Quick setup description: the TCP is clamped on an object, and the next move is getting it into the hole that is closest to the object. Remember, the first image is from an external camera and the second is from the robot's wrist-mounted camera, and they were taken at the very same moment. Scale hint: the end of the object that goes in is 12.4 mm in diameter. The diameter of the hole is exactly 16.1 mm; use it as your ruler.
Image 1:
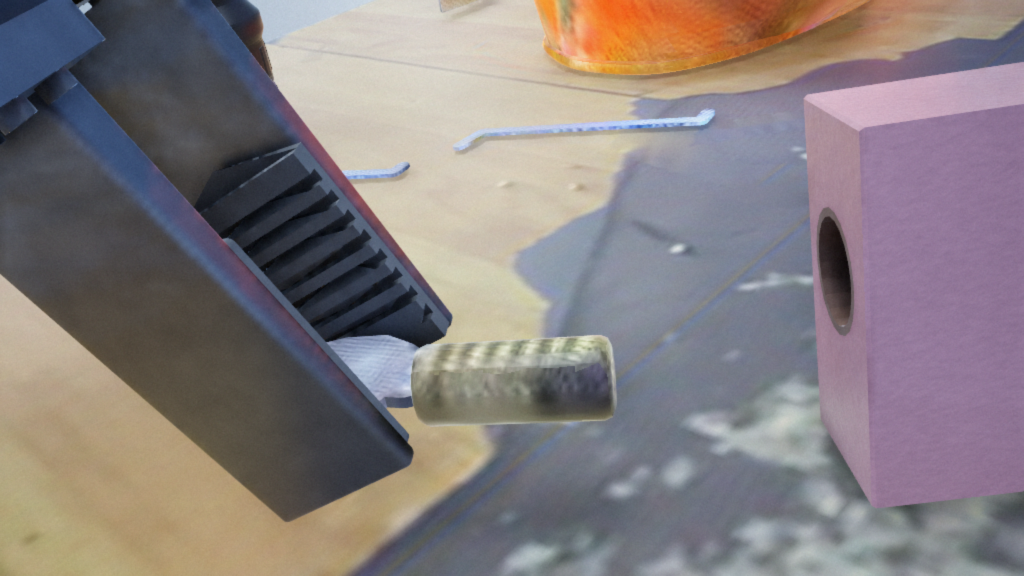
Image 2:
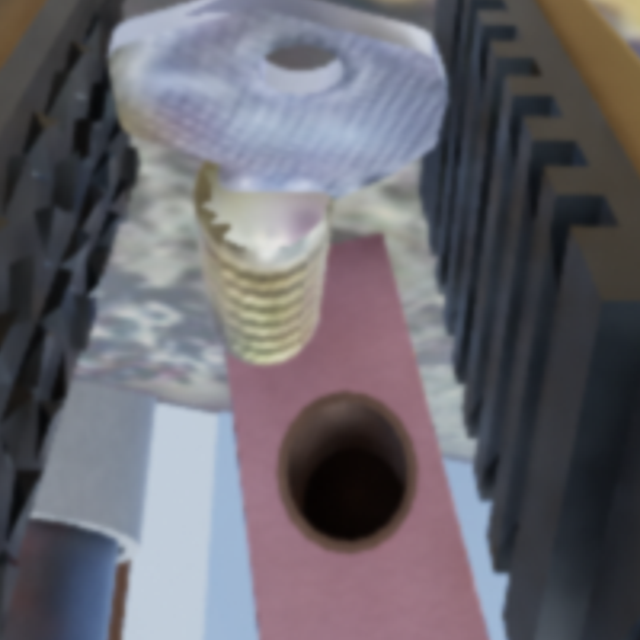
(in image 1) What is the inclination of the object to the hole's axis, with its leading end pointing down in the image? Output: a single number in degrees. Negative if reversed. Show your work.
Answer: Leading end at [614, 377]
30 mm back along its center line: [415, 386]
If it were straight, that would be at [412, 403]
The difference has a component of 16.1 px up in the image
At about 6.71 px/mm, that's 16.1 / 6.71 = 2.4 mm
Its tail end leans asin(2.4 / 30) = 5° that way, so its leading end points down in the image
Answer: +5
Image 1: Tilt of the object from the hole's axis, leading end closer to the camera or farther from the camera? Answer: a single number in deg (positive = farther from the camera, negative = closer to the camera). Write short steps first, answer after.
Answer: If it were straight, the object would be seen about 89° from end-on
It's seen about 94° from end-on
Its tail end leans 94 - 89 = 5° farther from the camera, so its leading end points closer to the camera
Answer: -5
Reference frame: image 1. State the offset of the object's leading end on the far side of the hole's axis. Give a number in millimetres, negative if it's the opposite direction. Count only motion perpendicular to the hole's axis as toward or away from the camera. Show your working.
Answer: Image 1: leading end at [614, 377], hole at [834, 271]
Image 2: leading end at [263, 310], hole at [346, 468]
Let g be the gap along the axis, d the offset away from image 1's camera, and s the offset downward in image 1
s ≈ 11.0 mm
In image 1 it looks 32.1 mm out along the axis: 0.97 g + 0.24 d - 0.01 s = 32.1
In image 2 it looks -5.6 mm across the axis (right is positive): 0.92 d - 0.4 s = -5.6
Solving: g = 33.5 mm, d = -1.3 mm
Answer: -1.3
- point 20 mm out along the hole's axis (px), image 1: [695, 290]
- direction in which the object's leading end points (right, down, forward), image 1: [0.98, -0.06, -0.18]
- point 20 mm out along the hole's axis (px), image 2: [338, 425]
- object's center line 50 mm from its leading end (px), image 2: [264, 35]
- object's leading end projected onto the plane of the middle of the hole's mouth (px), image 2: [292, 401]
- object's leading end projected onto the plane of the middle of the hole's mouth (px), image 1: [848, 346]
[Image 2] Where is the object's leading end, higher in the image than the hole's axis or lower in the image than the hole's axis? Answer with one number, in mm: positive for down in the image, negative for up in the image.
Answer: -8.2
